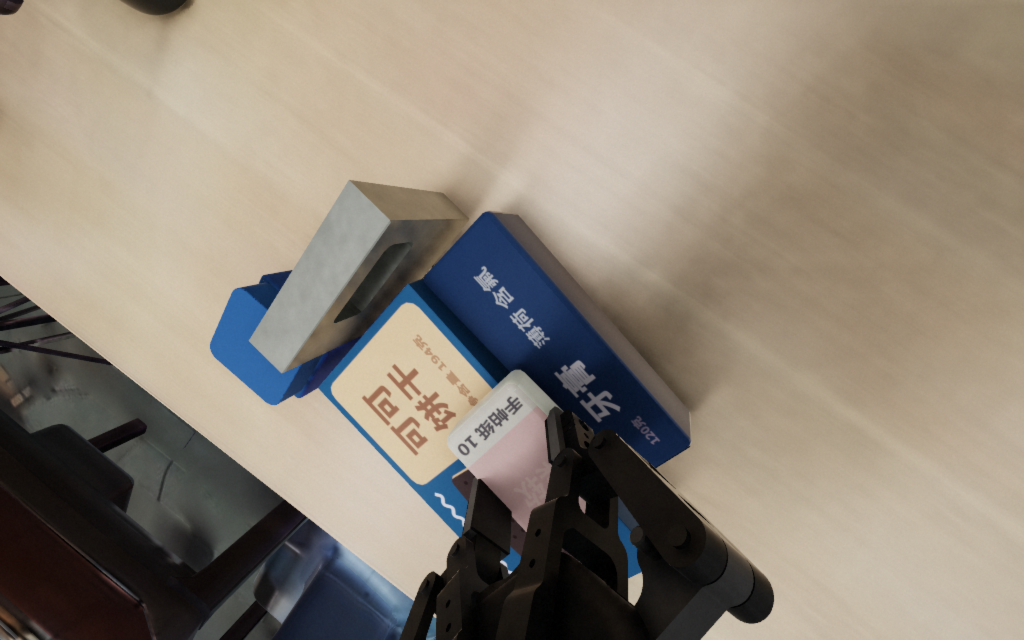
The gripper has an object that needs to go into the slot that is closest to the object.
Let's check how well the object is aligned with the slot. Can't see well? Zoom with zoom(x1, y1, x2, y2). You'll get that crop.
zoom(240, 200, 610, 570)
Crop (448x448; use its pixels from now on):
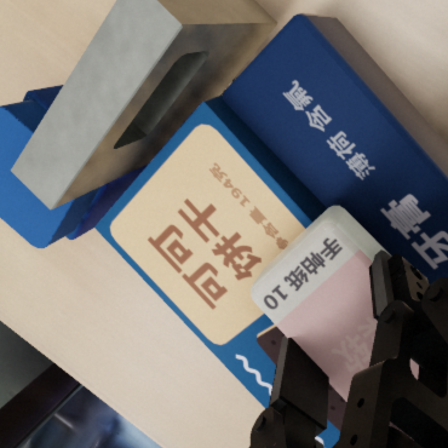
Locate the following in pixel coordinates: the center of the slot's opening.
(162, 100)
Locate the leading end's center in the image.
(291, 245)
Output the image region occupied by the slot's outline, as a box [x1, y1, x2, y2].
[109, 49, 213, 151]
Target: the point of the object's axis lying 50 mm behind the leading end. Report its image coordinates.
(372, 327)
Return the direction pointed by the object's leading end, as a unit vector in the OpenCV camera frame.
[-0.70, -0.71, -0.01]
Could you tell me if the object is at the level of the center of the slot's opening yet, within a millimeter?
No
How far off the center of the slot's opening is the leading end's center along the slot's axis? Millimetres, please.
81.1 mm
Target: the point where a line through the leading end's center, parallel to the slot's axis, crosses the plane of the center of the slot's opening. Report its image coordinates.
(156, 113)
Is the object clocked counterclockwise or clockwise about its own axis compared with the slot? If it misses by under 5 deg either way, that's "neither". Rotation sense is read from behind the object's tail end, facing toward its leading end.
Clockwise
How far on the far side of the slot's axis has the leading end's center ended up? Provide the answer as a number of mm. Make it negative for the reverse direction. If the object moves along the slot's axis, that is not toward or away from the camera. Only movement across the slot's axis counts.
8.0
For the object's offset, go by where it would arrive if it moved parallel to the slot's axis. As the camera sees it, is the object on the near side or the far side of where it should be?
the far side
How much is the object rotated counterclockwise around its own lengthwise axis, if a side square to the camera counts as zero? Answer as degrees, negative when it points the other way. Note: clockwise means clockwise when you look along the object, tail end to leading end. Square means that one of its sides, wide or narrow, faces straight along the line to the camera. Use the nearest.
26
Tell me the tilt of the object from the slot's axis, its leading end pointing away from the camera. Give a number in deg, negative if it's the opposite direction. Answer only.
-1
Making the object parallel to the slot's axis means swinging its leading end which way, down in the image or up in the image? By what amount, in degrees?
Down, 1 deg
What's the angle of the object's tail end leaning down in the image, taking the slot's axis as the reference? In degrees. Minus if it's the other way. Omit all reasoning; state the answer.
1
